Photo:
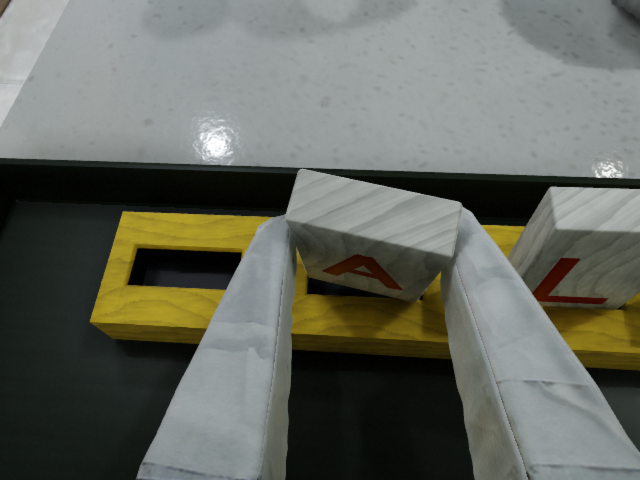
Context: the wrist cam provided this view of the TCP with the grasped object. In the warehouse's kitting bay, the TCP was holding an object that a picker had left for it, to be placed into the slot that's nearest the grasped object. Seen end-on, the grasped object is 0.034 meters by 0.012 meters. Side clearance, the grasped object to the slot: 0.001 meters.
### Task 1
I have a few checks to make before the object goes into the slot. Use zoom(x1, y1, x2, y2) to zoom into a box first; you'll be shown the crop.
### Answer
zoom(210, 80, 520, 390)
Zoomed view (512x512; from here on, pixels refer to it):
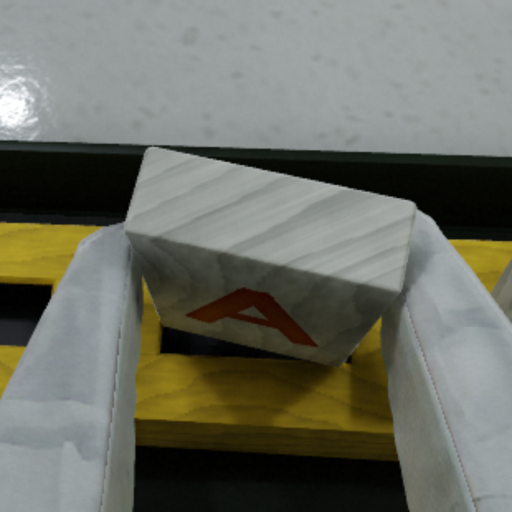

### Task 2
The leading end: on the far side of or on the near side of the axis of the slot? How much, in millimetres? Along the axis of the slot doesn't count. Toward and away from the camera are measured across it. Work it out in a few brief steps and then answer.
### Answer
Leading end at (256, 315), slot at (256, 323)
Gap along the axis ≈ 4.1 mm
Pushed straight in, it lands at (256, 325)
Its miss has a component of 2.0 px to the near side
Scale that way ≈ 4.85 px/mm
Offset = 2.0 / 4.85 = 0.4 mm
So: near side, 0.4 mm

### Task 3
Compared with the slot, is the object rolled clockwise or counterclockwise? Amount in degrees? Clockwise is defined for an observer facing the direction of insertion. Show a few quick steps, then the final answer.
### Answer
Across its leading end, its midline runs from (167, 295) to (348, 337)
Matched to the slot, that would run from (164, 311) to (349, 320)
So it's rolled about 10° clockwise
So: clockwise, 10°

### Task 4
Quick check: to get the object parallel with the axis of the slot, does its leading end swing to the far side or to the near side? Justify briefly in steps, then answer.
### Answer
If it were straight, the object would be seen about 25° from end-on
It's seen about 12° from end-on
Its top leans 25 - 12 = 13° to the near side, so its leading end points to the far side
So: near side

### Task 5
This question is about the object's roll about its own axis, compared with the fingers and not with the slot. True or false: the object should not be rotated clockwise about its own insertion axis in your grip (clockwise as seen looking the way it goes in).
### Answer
True

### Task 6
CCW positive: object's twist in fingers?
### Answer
-14°

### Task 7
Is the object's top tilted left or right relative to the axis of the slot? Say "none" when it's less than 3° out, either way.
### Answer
none
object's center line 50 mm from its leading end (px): (267, 231)
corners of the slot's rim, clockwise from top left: (164, 284), (352, 293), (354, 363), (157, 353)
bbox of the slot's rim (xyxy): [157, 284, 354, 363]
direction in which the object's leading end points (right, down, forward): [0.06, 0.27, 0.96]
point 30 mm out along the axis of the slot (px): (260, 245)
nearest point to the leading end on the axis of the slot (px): (256, 313)
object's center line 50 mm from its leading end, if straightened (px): (264, 158)
